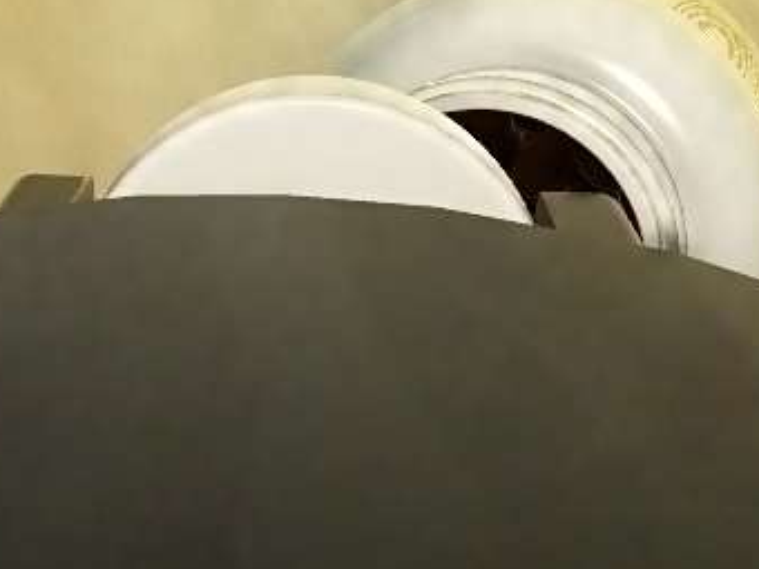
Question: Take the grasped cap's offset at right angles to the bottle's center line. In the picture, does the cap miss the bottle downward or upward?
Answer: It misses upward in the picture.

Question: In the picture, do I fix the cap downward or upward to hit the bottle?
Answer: Fix it downward in the picture.

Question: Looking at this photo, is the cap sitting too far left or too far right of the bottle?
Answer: It's sitting too far left.

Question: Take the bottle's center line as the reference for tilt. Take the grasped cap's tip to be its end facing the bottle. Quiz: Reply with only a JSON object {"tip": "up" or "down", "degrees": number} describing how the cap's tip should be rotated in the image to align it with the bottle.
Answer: {"tip": "down", "degrees": 2}

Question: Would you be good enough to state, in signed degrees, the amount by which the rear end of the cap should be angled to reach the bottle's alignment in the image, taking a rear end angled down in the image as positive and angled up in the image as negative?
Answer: -2°

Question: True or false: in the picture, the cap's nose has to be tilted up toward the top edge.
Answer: False

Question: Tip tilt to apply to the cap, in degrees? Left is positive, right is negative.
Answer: -13°
